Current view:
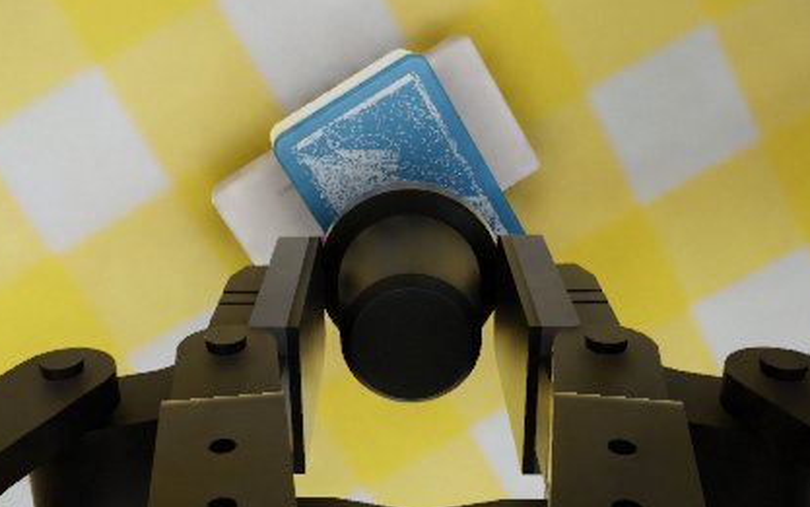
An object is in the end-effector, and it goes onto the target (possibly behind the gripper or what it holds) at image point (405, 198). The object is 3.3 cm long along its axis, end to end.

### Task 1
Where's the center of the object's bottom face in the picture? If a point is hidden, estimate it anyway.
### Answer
(409, 265)
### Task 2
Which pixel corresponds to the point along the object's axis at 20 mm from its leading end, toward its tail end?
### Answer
(410, 309)
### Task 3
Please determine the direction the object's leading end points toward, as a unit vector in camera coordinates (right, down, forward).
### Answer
[0.05, -0.33, 0.94]
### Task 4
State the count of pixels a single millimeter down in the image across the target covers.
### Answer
5.5
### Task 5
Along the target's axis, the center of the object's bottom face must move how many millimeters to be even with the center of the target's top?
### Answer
Can't tell exactly when looking along the axis: probably 0 to 9 mm. A look from the side would help.
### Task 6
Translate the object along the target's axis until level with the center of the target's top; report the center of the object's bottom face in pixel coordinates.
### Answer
(403, 257)
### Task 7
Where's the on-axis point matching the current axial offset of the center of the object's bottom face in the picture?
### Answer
(410, 205)
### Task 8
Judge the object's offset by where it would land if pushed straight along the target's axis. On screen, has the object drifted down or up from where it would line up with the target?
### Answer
Down
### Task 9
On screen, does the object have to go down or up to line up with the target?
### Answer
Up
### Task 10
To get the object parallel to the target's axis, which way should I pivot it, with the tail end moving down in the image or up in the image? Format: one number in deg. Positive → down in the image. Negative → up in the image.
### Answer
-4
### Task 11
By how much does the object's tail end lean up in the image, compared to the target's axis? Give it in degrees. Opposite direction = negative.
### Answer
-4
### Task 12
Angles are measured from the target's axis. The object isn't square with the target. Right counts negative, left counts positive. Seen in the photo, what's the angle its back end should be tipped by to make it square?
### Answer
-9°
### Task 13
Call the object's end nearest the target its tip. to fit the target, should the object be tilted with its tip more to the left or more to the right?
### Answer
left
